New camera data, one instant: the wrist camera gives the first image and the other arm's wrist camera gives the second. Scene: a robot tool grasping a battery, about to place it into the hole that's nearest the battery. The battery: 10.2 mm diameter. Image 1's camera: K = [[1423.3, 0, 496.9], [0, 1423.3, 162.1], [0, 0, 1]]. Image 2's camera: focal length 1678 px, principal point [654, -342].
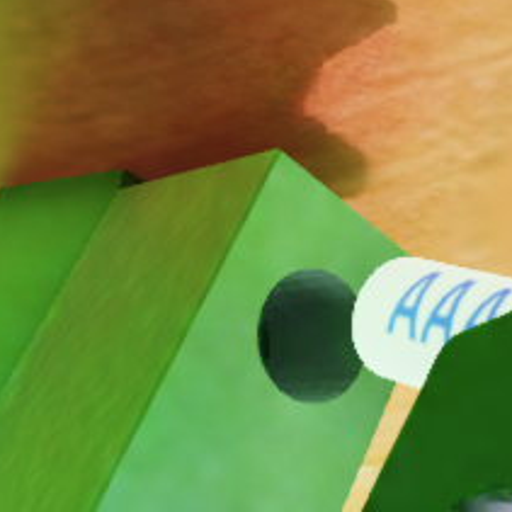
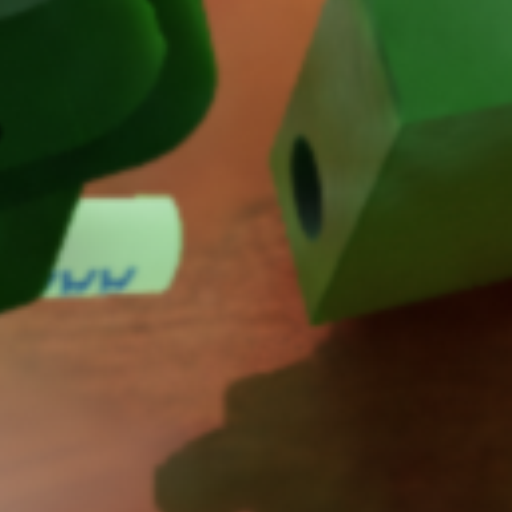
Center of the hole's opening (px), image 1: [314, 335]
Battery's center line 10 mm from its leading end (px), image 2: [81, 246]
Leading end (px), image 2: [167, 243]
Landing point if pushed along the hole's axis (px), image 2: [316, 211]
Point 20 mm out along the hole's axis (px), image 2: [140, 222]
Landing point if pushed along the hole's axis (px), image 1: [276, 329]
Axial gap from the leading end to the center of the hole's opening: 17.8 mm
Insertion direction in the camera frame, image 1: [-0.69, 0.14, 0.71]
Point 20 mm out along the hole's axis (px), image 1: [455, 322]
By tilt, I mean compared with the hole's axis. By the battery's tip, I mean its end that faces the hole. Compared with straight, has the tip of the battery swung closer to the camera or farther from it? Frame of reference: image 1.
farther
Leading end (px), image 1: [399, 316]
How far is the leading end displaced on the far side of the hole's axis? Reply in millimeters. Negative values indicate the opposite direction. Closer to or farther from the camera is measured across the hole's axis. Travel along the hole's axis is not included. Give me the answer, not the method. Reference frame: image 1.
-4.2
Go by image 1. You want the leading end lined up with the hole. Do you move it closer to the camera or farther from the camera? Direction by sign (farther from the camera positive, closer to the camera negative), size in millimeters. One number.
+4.2
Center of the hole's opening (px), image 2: [306, 188]
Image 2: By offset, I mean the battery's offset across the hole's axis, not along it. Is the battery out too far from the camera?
No
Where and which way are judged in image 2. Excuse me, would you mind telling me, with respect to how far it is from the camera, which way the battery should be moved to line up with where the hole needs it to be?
Farther from the camera
